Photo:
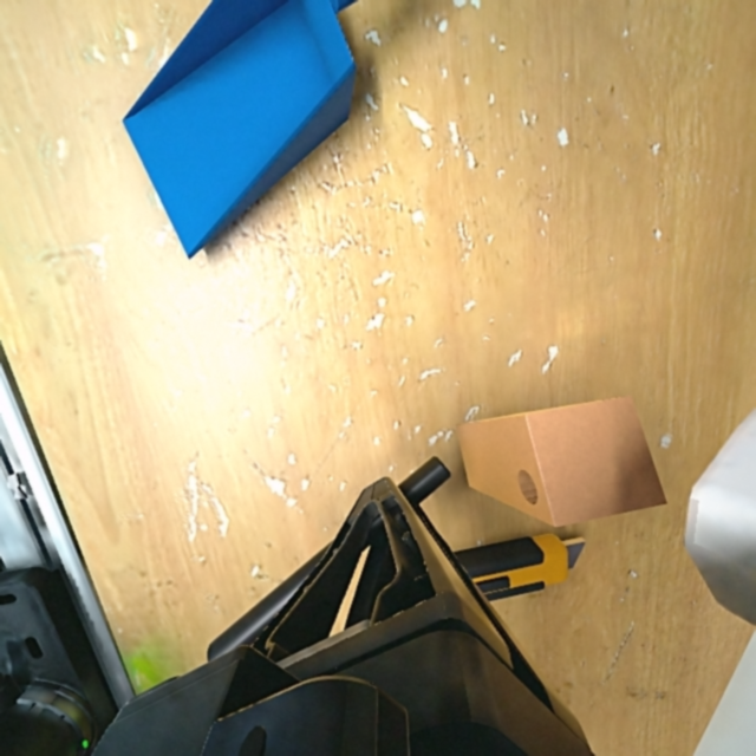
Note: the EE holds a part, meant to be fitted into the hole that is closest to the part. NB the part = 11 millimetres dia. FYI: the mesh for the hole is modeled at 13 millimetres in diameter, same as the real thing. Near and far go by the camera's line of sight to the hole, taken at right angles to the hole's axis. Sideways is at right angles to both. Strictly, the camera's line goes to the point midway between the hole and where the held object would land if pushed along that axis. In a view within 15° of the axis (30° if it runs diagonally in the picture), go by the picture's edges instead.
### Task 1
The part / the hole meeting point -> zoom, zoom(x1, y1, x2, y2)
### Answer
zoom(340, 360, 540, 560)
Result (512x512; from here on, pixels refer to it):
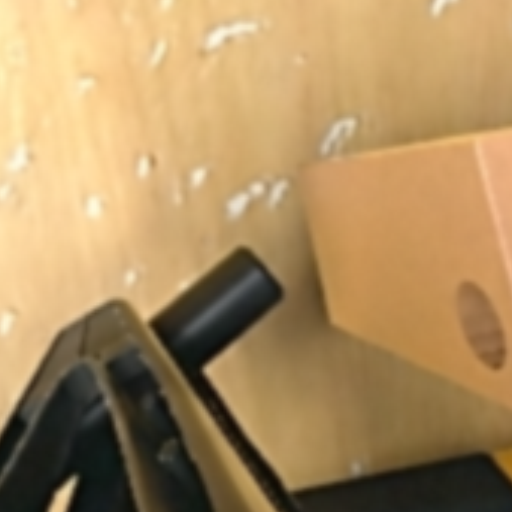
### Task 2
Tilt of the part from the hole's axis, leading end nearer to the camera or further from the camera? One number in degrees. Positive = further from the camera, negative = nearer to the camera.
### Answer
-14
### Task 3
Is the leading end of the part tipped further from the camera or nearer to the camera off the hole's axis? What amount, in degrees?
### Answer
Nearer, 14 deg
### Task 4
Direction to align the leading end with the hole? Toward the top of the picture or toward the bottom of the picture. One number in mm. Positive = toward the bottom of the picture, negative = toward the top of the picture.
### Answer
+14
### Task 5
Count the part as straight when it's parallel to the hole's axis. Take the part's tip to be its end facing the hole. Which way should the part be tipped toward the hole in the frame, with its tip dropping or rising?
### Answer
dropping
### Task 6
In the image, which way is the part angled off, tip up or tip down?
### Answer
Tip up
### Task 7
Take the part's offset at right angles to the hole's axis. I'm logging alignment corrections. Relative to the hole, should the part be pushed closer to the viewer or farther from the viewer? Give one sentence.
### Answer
It should be pushed closer to the viewer.
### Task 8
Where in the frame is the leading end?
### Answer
(265, 267)
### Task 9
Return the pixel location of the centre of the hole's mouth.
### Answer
(479, 324)
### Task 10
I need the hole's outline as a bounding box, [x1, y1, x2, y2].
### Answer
[456, 280, 506, 370]
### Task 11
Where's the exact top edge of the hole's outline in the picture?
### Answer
(464, 280)
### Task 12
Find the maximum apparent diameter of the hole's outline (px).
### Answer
96 px
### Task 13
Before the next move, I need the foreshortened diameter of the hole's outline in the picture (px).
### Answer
38 px
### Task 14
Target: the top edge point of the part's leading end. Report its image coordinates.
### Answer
(242, 239)
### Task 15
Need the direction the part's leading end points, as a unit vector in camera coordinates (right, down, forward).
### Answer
[0.77, -0.64, 0.03]
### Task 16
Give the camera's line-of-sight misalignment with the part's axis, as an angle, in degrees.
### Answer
89 deg
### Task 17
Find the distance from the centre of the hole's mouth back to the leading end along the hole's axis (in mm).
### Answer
28 mm
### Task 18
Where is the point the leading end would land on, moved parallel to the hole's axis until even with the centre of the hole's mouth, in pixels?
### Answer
(435, 234)
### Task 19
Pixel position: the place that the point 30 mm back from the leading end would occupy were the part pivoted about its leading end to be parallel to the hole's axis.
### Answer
(80, 302)
